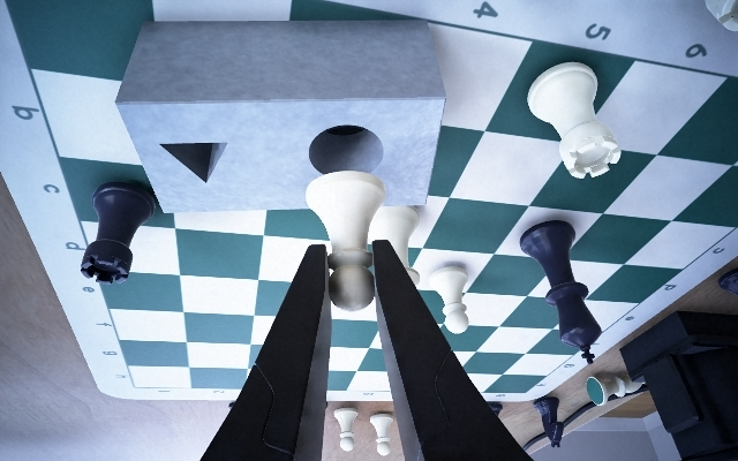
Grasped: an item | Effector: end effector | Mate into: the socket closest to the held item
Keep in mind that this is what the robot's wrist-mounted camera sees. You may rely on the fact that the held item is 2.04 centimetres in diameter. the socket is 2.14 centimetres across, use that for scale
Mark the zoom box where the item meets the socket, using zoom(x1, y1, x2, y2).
zoom(220, 60, 530, 370)
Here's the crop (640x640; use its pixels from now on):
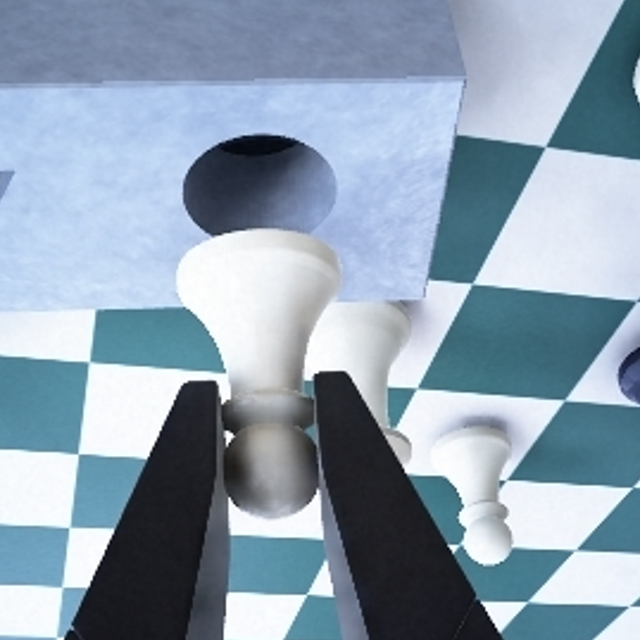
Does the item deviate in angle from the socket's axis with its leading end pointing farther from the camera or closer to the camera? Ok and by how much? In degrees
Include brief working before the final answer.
Leading end at x=259, y=265
30 mm back along its center line: x=273, y=497
If it were straight, that would be at x=271, y=471
The difference has a component of 32.3 px farther from the camera
At about 4.56 px/mm, that's 32.3 / 4.56 = 7.1 mm
Its tail end leans asin(7.1 / 30) = 14° that way, so its leading end points closer to the camera
=> Closer, 14°
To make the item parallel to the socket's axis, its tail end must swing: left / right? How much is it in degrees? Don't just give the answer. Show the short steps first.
Leading end at x=259, y=265
30 mm back along its center line: x=273, y=497
If it were straight, that would be at x=271, y=471
The difference has a component of 0.6 px right
At about 9.0 px/mm, that's 0.6 / 9.0 = 0.1 mm
Its tail end leans asin(0.1 / 30) = 0° that way
=> 0°
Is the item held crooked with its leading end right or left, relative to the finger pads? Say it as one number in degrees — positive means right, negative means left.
0
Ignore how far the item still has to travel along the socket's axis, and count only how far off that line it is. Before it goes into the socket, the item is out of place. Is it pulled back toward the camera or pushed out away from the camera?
Pulled back
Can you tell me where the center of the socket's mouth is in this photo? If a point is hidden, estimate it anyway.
x=260, y=193
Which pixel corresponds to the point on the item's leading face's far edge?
x=261, y=301
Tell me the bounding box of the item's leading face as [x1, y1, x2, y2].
[177, 223, 339, 302]
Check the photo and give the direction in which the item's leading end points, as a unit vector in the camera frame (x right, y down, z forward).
[-0.07, -0.91, 0.40]
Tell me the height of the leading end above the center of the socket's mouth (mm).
17.1 mm
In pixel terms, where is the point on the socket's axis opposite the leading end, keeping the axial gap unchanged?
x=266, y=287
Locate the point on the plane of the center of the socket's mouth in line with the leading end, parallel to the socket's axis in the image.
x=253, y=171
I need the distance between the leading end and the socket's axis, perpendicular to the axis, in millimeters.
4.3 mm
